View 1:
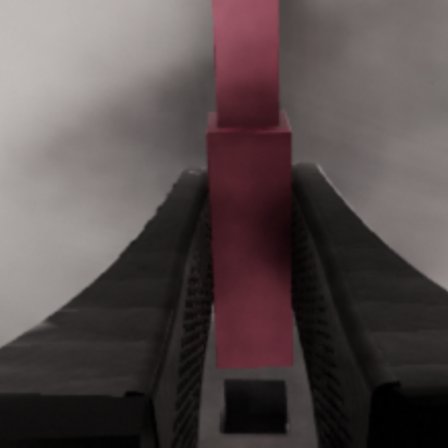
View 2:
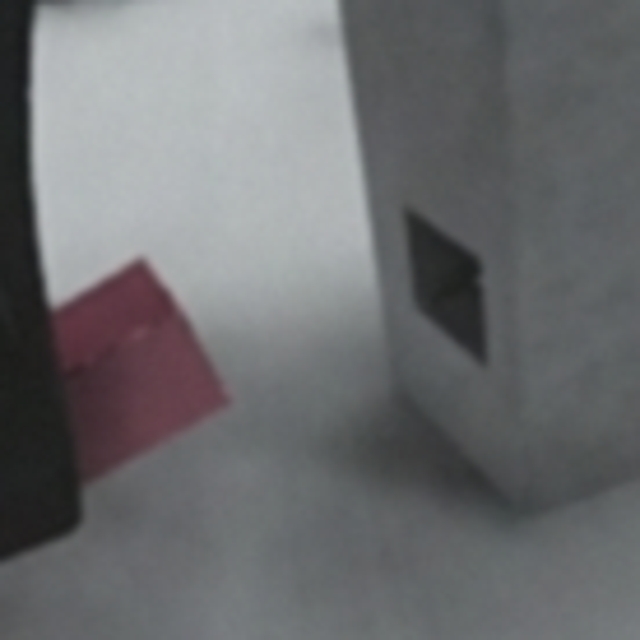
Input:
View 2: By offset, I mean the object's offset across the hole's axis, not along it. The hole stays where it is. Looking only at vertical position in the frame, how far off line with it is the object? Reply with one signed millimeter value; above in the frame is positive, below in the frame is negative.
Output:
+6.6 mm
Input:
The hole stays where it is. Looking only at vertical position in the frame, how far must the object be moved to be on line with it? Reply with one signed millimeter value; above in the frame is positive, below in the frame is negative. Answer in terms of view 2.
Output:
-6.6 mm
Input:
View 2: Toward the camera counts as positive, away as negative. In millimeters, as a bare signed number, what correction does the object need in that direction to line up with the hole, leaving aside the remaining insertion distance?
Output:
-3.7
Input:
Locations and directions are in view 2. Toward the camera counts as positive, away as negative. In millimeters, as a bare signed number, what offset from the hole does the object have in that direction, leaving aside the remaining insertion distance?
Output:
3.7
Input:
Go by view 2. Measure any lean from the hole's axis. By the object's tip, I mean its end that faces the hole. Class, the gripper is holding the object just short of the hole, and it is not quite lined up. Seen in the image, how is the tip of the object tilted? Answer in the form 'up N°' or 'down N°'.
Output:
up 8°
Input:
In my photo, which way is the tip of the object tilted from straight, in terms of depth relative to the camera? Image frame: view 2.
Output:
Toward the camera
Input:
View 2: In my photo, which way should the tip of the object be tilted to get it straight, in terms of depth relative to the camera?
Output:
Away from the camera
